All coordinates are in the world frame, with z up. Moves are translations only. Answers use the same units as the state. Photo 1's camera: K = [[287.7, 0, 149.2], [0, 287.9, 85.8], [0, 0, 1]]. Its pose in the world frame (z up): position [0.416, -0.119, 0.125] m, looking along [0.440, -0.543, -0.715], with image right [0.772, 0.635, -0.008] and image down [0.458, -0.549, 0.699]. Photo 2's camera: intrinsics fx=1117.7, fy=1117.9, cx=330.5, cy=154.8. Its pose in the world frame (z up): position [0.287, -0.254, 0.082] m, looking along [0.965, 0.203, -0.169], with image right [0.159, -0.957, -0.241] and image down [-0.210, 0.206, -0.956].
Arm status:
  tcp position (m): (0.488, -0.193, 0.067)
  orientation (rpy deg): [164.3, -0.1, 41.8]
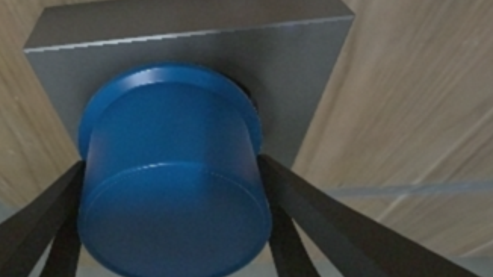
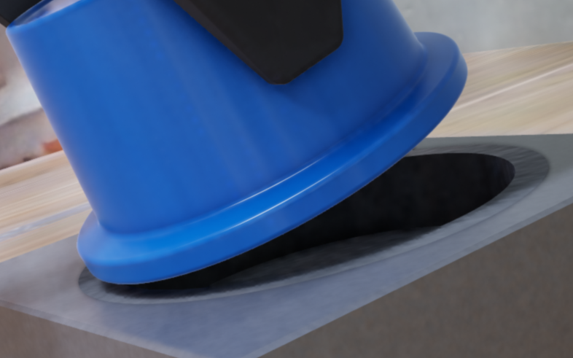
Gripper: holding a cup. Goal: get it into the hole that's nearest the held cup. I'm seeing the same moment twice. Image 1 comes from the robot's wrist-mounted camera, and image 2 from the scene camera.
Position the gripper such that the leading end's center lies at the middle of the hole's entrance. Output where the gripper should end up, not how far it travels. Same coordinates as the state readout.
(0.496, -0.195, 0.053)
